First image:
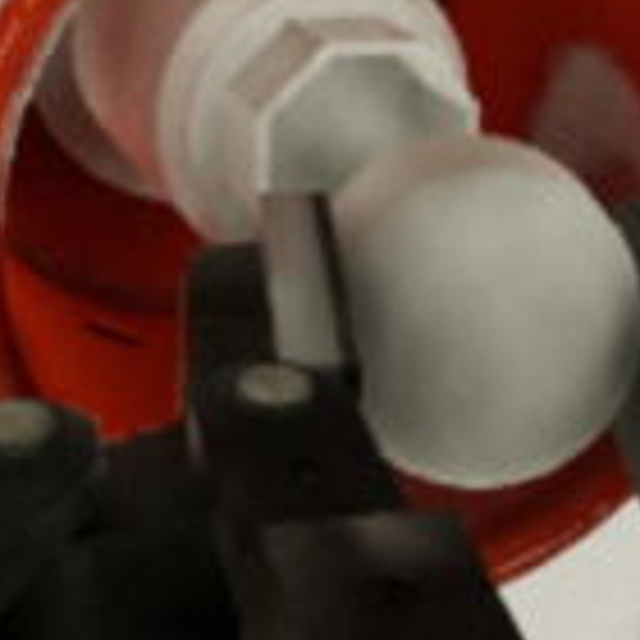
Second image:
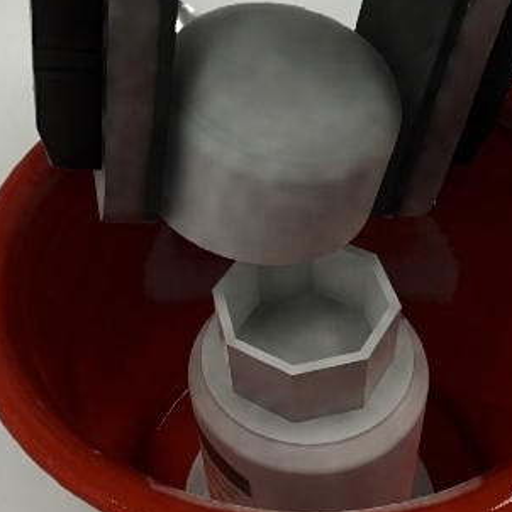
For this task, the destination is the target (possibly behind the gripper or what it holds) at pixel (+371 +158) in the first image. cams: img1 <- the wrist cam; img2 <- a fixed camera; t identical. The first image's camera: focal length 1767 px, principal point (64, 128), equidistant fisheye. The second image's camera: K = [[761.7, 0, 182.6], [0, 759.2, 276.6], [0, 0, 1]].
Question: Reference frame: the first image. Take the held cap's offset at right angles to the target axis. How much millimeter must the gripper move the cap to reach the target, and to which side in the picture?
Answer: 3.5 mm to the left
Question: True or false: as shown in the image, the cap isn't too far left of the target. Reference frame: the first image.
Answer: True
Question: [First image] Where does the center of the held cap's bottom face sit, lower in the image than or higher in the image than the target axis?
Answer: Lower
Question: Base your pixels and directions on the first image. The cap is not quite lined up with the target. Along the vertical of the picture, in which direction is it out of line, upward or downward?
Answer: Downward
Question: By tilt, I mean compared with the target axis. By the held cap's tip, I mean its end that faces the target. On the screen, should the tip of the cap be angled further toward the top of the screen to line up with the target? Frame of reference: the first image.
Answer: Yes
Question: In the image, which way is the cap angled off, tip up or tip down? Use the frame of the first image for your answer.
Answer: Tip down
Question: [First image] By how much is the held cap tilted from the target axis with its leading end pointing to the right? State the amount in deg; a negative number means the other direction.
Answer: +14
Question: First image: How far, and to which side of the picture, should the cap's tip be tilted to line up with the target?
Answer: 14° to the left
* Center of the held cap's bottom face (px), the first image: (461, 298)
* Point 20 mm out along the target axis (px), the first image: (445, 217)
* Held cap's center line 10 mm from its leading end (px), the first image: (480, 321)
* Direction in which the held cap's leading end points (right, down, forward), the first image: [0.05, -0.11, 0.99]
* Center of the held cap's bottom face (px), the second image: (255, 167)
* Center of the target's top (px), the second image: (302, 297)
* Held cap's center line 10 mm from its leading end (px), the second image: (273, 110)
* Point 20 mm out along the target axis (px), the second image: (300, 192)
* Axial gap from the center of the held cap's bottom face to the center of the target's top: 17.5 mm
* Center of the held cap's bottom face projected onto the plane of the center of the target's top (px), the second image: (262, 256)
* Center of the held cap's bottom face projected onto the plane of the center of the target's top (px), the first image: (397, 240)
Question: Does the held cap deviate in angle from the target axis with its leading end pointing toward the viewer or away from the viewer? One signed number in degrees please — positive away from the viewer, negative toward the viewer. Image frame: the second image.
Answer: +6
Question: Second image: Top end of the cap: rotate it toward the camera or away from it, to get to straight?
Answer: Away
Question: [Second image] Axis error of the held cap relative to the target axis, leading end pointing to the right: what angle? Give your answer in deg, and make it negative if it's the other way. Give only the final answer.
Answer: -15
